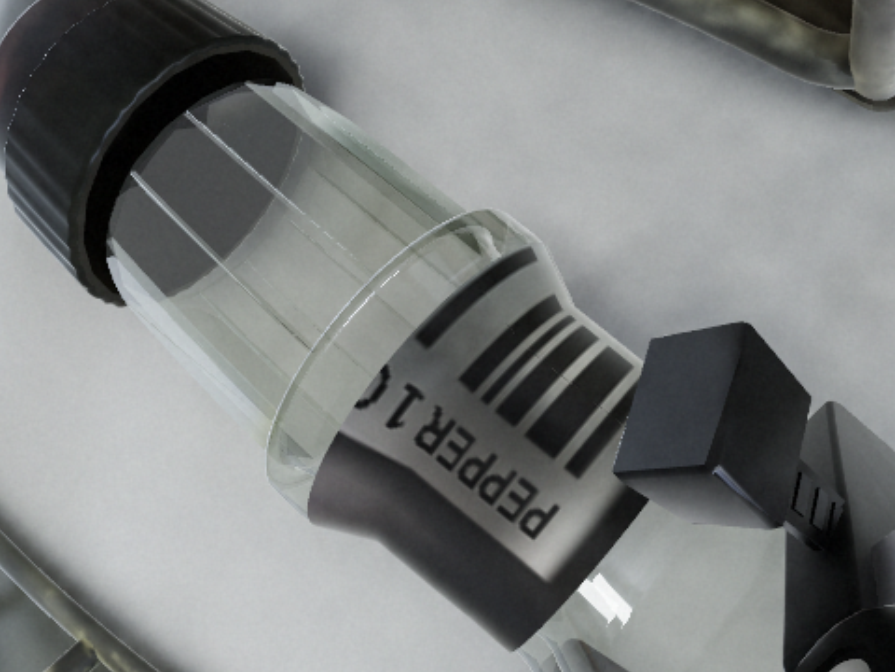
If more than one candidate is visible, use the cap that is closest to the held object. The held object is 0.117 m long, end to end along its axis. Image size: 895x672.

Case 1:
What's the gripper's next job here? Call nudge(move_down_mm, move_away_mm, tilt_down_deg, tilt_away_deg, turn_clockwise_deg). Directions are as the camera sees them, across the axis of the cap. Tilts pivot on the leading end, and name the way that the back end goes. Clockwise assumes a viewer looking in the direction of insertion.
nudge(-0.2, 0.3, -3, 1, 0)
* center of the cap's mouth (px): [198, 180]
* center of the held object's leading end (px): [216, 196]
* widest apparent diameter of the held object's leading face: 270 px
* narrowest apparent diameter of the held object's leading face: 149 px
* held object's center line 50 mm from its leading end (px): [483, 432]
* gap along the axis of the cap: 4.7 mm
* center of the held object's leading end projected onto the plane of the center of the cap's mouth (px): [196, 180]
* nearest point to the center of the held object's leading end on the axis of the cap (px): [218, 196]
